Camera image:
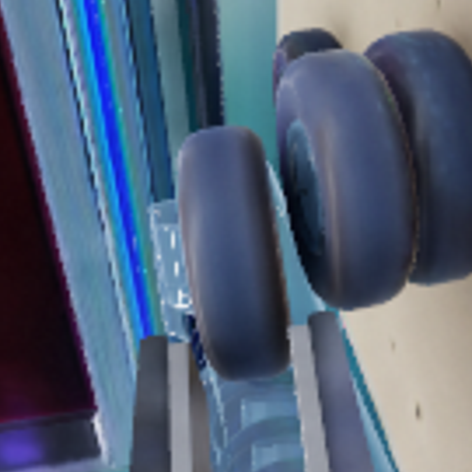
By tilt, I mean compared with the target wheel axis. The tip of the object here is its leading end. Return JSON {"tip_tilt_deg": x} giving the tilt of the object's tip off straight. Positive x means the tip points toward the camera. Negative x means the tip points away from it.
{"tip_tilt_deg": 10}
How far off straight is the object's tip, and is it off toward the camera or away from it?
10°, toward the camera
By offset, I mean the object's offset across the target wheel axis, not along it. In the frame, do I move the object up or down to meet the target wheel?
up
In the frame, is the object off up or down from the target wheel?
down
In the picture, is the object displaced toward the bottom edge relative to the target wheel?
Yes
